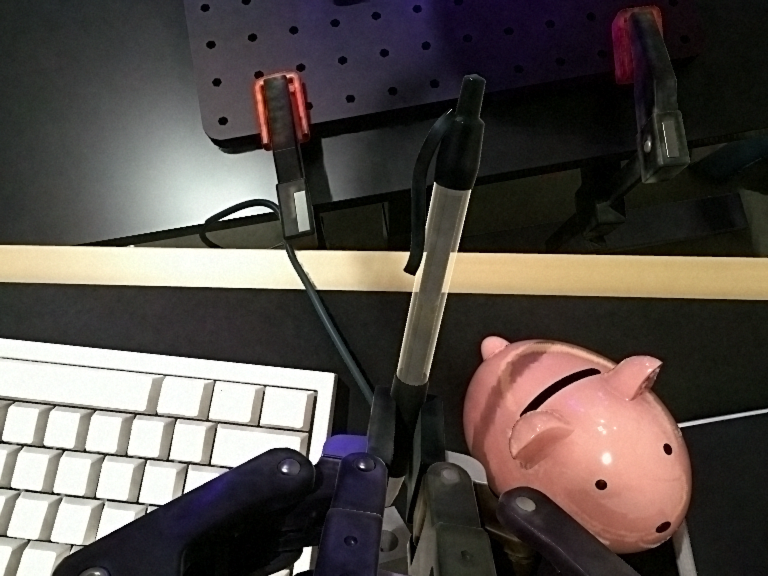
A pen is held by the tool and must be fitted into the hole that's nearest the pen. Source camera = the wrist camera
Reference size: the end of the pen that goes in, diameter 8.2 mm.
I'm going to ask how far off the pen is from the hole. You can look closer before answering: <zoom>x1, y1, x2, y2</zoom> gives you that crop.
<zoom>280, 386, 470, 576</zoom>
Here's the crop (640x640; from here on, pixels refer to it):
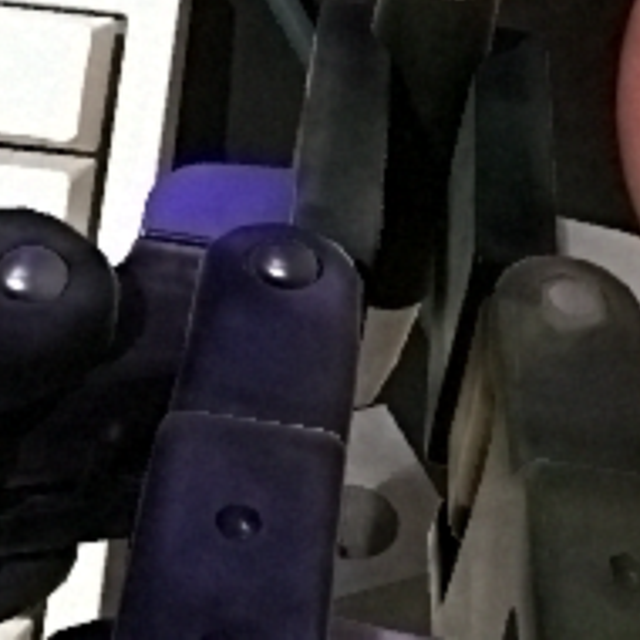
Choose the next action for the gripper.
Tilt the pen's rear end 4° to the left and 6° away from the viewer, pivoting on its leading end. Move the pen 1.0 mm to the right and 8.4 mm away from the viewer. Then push it straight in.
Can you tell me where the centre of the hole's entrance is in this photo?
(350, 521)
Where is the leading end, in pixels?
(357, 392)
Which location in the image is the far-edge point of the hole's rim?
(355, 484)
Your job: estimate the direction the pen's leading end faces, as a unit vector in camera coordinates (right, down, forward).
[-0.15, 0.88, 0.46]
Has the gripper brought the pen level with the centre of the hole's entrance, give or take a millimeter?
no
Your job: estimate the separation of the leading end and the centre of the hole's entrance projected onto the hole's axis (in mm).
25.5 mm
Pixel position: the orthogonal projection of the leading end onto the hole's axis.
(372, 339)
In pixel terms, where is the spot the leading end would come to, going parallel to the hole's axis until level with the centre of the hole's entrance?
(335, 578)
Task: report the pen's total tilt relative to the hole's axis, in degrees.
7°
